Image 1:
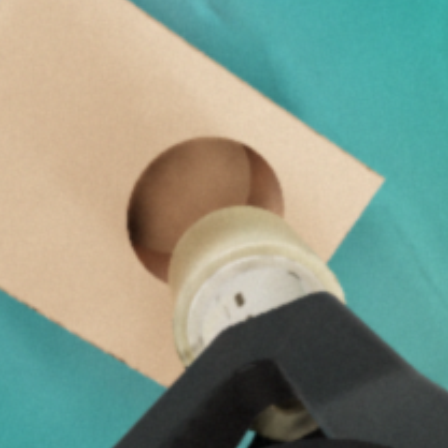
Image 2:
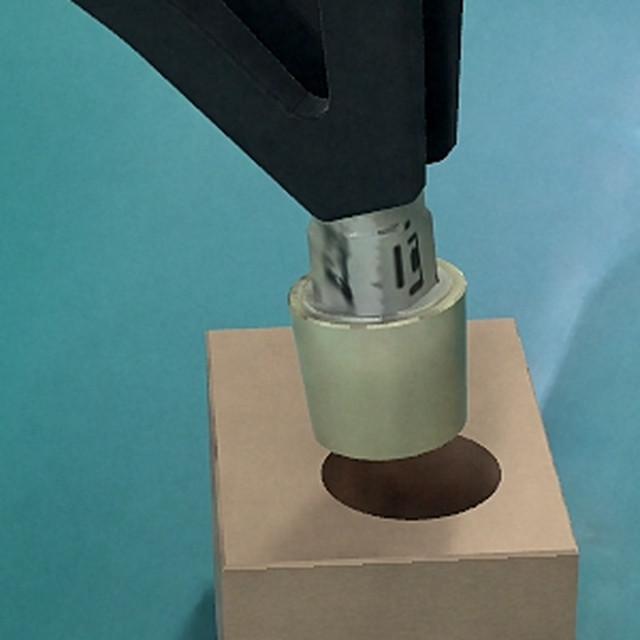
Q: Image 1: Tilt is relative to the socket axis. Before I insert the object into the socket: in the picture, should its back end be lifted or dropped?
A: Lifted

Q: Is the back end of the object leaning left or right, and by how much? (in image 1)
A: Left, 6°

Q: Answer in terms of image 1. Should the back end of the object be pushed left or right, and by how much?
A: Right, 6°

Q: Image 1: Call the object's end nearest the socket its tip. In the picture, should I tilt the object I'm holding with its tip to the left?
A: Yes

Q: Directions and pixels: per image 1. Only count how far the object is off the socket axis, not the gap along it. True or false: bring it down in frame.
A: False

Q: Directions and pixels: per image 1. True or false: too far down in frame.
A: True

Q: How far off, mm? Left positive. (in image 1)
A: -2.0 mm

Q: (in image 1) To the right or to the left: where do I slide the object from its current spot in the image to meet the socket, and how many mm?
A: To the left, 2.0 mm
